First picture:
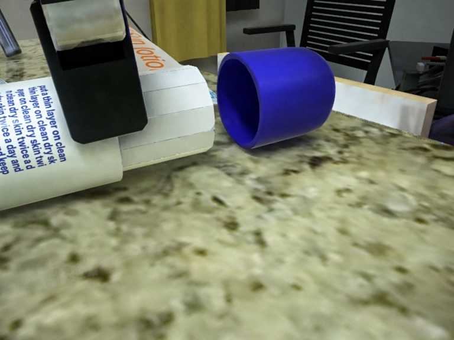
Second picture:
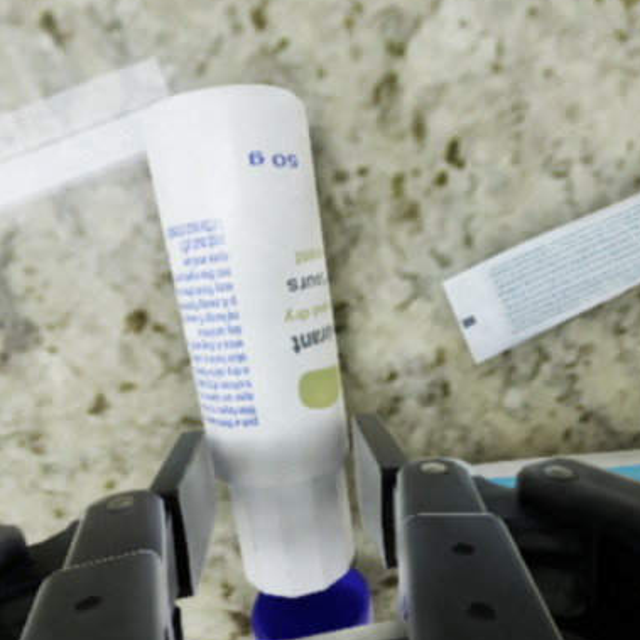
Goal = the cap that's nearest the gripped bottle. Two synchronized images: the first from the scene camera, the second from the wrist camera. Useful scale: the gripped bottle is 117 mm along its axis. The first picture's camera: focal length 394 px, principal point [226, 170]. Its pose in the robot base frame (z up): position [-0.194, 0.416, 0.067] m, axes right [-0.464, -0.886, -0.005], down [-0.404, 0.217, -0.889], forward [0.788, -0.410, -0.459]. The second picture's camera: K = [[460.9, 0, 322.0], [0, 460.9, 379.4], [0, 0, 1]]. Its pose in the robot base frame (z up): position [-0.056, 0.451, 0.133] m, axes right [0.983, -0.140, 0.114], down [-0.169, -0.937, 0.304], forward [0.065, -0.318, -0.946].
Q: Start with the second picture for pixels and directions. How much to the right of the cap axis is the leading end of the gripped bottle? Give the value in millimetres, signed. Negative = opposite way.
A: -0.8

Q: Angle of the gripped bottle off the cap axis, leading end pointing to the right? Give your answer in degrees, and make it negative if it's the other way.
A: -1

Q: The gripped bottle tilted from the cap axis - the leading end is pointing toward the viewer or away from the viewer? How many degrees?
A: toward, 1 degree

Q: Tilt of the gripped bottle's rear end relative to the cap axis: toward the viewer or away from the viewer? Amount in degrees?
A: away, 1 degree

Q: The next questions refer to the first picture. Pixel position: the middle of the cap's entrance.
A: [237, 102]

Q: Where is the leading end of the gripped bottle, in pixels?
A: [197, 108]

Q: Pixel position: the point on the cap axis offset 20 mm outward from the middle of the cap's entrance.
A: [190, 110]

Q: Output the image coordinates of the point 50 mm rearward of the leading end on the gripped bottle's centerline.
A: [57, 136]

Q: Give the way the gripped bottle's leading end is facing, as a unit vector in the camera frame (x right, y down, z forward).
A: [0.89, -0.24, 0.38]

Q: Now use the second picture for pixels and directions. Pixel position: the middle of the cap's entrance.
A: [310, 601]

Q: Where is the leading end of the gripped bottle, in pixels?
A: [299, 556]

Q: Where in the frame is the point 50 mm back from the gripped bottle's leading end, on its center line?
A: [272, 396]

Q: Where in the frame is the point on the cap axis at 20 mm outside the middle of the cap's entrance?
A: [300, 547]

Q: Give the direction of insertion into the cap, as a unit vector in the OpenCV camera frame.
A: [0.14, 0.94, 0.31]

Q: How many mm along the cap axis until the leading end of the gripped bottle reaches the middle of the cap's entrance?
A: 17.4 mm

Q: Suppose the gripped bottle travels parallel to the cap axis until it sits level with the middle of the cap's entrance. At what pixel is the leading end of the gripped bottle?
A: [308, 603]

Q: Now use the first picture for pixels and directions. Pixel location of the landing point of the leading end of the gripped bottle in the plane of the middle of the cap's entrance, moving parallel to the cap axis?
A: [237, 101]
